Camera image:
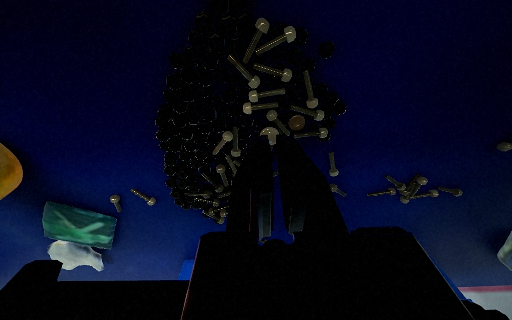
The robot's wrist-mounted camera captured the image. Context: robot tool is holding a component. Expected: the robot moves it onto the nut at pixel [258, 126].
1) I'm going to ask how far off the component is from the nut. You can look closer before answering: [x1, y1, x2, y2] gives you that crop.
[220, 100, 320, 200]
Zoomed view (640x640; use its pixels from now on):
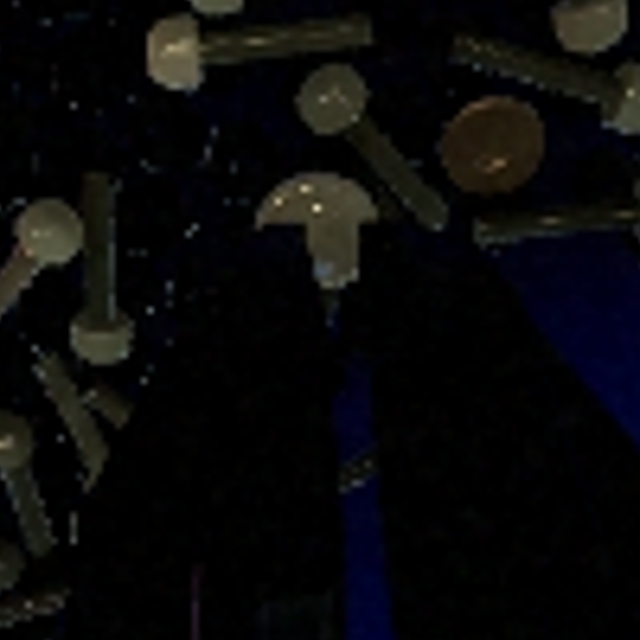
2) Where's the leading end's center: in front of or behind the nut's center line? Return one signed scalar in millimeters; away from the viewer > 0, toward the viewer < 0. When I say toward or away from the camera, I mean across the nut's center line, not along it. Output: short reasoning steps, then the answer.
Leading end at (315, 228), nut at (246, 167)
Gap along the axis ≈ 7.8 mm
Pushed straight on, it lands at (309, 192)
Its miss has a component of 33.8 px away from the viewer
Scale that way ≈ 9.34 px/mm
Offset = 33.8 / 9.34 = 3.6 mm
So: 3.6
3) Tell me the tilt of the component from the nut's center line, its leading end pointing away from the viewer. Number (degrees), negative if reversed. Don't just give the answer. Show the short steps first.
If it were straight, the component would be seen about 27° from end-on
It's seen about 29° from end-on
Its rear end leans 29 - 27 = 2° away from the viewer, so its leading end points toward the viewer
So: -2
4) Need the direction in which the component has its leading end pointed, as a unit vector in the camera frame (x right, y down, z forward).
[-0.02, -0.59, 0.81]
